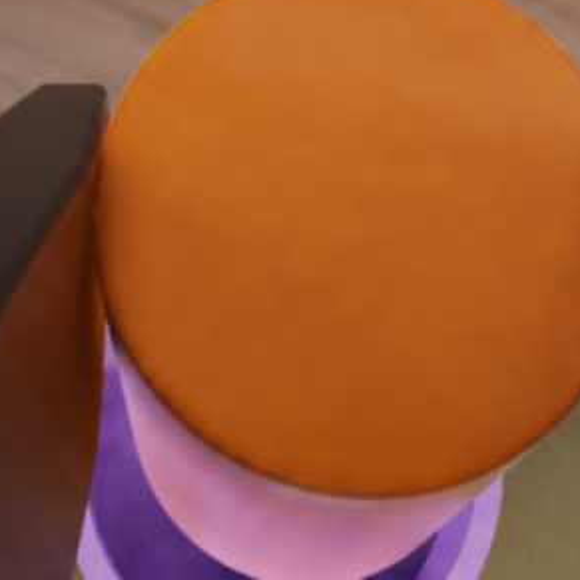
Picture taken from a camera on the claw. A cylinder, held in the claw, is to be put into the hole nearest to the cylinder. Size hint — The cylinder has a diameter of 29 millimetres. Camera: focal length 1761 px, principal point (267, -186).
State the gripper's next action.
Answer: Tilt the cylinder's back end 2° right and 6° down in the image, pivoting on its leading end. Move the cylinder 4.5 mm down in the image. Then guide it straight in.
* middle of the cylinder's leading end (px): (306, 397)
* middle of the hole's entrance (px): (282, 456)
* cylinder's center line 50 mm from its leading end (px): (351, 251)

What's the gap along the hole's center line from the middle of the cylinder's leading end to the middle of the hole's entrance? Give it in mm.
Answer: Hard to tell from nearly end-on: roughly 1 to 18 mm. A look from the side would settle it.
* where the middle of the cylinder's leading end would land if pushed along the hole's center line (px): (300, 400)
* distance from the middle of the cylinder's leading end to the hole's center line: 4.7 mm
